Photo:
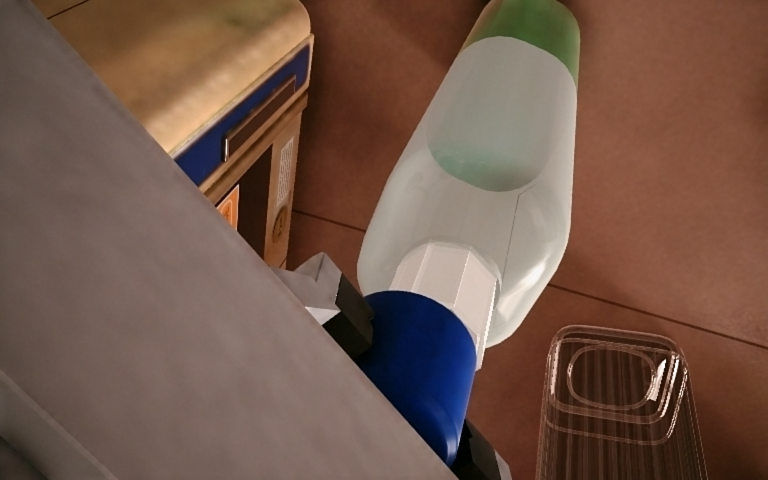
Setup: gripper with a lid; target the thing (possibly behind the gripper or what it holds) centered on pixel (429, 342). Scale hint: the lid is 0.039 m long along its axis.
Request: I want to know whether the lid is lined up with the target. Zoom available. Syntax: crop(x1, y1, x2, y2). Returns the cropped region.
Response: crop(280, 170, 520, 410)
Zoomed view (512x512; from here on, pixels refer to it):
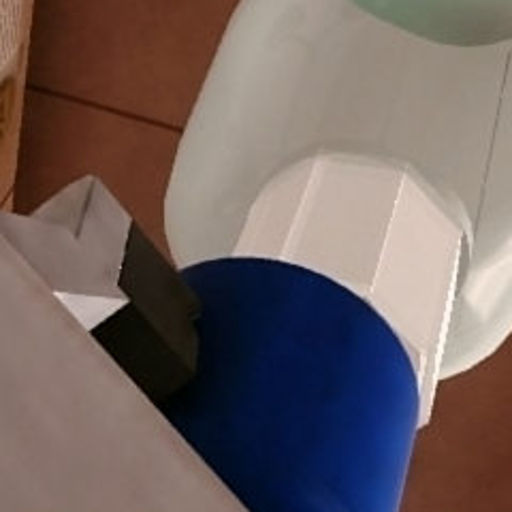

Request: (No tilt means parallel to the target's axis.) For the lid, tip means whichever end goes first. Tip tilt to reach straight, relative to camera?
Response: 2° toward the camera.

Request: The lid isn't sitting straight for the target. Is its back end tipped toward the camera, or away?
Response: Toward

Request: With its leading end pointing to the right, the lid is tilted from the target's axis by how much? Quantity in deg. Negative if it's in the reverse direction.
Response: 1

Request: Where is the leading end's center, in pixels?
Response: (269, 380)

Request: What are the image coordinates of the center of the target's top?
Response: (317, 367)

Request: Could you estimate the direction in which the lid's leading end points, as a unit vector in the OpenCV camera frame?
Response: [0.26, -0.49, 0.83]

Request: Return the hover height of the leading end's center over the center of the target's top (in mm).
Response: 3.3 mm

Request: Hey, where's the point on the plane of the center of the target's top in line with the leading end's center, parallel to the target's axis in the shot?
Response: (276, 357)

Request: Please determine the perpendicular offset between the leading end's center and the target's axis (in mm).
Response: 4.1 mm
